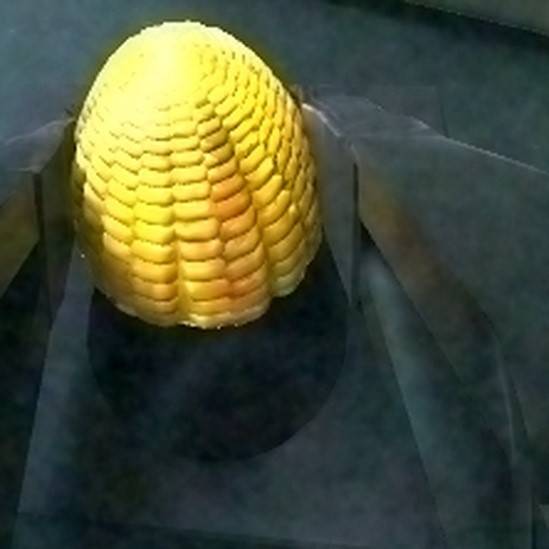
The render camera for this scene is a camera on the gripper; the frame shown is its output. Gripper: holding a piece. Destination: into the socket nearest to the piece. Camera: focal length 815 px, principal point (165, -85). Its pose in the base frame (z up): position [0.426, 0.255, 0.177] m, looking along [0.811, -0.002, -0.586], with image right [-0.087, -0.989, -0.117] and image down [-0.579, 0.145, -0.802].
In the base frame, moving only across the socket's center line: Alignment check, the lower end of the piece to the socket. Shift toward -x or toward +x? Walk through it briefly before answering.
Move to the right ≈ 0.0 mm, along [0.02, -1.00, 0.00]
Move further from the camera ≈ -8.9 mm, along [1.00, 0.02, 0.00]
x: 0.0 × 0.02 + -8.9 × 1.0 = -8.9 mm
Final answer: -x
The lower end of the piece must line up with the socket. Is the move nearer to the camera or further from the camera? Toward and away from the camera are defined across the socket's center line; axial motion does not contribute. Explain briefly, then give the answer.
Bottom at (198, 210), socket at (214, 315)
Gap along the axis ≈ 15.8 mm
Pushed straight in, it lands at (207, 265)
Its miss has a component of 51.0 px further from the camera
Scale that way ≈ 5.73 px/mm
Offset = 51.0 / 5.73 = 8.9 mm
Final answer: nearer
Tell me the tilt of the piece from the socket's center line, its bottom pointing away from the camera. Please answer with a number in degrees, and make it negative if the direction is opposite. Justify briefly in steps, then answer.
If it were straight, the piece would be seen about 34° from end-on
It's seen about 33° from end-on
Its top leans 34 - 33 = 1° nearer to the camera, so its bottom points further from the camera
Final answer: +1
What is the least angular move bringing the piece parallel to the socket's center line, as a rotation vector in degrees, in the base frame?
[0, 2, 0]
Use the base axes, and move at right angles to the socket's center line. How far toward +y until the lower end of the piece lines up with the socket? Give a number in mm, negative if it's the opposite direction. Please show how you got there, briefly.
Move to the right ≈ 0.0 mm, along [0.02, -1.00, 0.00]
Move further from the camera ≈ -8.9 mm, along [1.00, 0.02, 0.00]
y: 0.0 × -1.0 + -8.9 × 0.02 = -0.2 mm
Final answer: -0.2
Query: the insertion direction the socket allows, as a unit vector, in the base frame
[0.00, 0.00, -1.00]
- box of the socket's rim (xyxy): [87, 202, 347, 460]
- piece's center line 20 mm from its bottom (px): (185, 133)
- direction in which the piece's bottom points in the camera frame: [0.12, 0.79, 0.61]
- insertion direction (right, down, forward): [0.12, 0.80, 0.59]
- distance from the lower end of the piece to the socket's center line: 8.9 mm
